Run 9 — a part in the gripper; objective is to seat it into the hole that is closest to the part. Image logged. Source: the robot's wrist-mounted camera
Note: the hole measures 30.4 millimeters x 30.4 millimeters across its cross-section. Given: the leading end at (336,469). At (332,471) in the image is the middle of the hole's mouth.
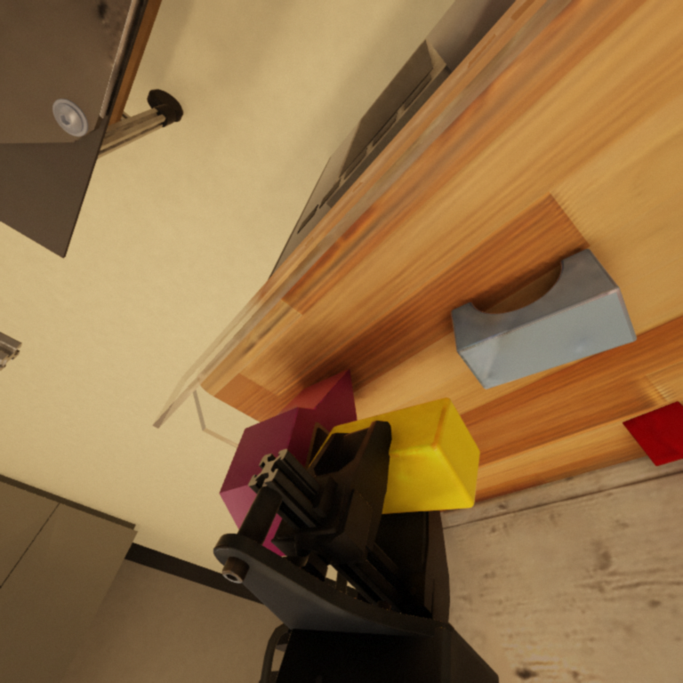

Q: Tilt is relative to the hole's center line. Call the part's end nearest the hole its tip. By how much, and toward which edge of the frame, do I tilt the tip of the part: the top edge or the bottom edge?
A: 4° toward the bottom edge

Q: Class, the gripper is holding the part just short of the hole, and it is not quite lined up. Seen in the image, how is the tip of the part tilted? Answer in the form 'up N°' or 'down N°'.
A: up 4°

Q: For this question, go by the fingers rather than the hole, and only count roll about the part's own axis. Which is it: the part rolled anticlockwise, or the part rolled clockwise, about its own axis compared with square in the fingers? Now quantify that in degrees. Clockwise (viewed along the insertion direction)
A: clockwise, 8°

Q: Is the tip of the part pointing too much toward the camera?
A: No

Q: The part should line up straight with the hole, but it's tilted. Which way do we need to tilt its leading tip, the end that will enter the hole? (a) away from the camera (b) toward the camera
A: b

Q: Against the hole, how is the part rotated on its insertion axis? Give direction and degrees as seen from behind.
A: Clockwise 18°
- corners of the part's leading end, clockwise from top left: (332,425), (362,470), (340,518), (304,469)
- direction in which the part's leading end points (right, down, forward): [-0.76, 0.33, 0.56]
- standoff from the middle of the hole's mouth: 0.0023 m
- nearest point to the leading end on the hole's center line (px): (336,470)
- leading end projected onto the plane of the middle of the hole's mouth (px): (332,470)
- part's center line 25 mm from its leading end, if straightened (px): (382,457)
